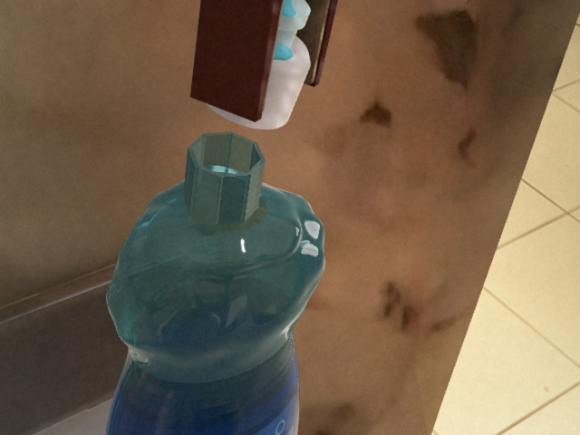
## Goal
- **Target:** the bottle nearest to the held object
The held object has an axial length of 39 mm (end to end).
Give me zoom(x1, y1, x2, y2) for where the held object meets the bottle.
zoom(120, 0, 360, 240)
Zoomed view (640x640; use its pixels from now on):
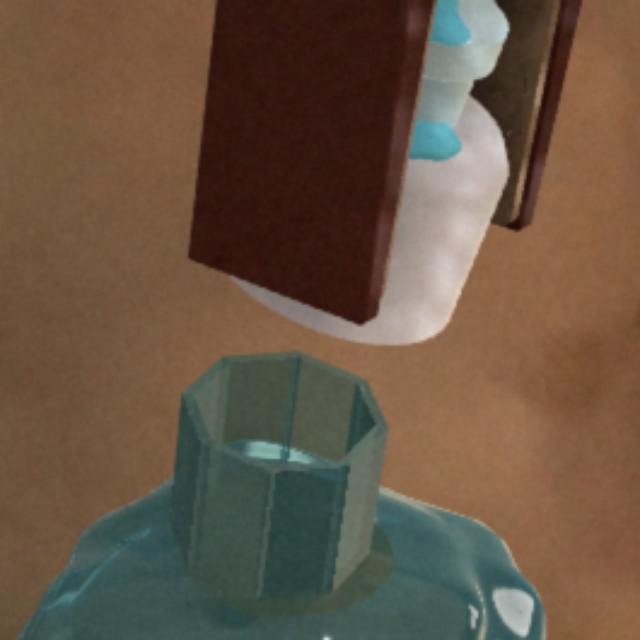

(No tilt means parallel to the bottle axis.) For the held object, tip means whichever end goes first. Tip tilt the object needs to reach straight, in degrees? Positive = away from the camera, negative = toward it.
+5°

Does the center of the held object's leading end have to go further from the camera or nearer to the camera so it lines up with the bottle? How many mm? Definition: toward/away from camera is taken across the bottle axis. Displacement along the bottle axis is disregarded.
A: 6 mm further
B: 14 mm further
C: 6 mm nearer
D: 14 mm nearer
C

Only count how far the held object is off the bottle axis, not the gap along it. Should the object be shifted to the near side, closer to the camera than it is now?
Yes

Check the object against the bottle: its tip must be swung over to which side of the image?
Right

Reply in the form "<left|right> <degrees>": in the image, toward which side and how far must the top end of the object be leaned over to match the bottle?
left 12
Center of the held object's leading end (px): x=331, y=269
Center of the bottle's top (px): x=285, y=410
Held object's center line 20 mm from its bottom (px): x=387, y=129
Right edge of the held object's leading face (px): x=451, y=309
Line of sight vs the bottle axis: 54°
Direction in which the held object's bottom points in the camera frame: [-0.35, 0.77, 0.54]

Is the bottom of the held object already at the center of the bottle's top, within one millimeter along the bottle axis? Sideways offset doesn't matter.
No
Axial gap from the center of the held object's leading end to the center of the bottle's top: 18 mm
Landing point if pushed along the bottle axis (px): x=316, y=386
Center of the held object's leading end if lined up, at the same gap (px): x=299, y=292
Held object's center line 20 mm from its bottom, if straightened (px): x=350, y=127
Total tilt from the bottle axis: 13°
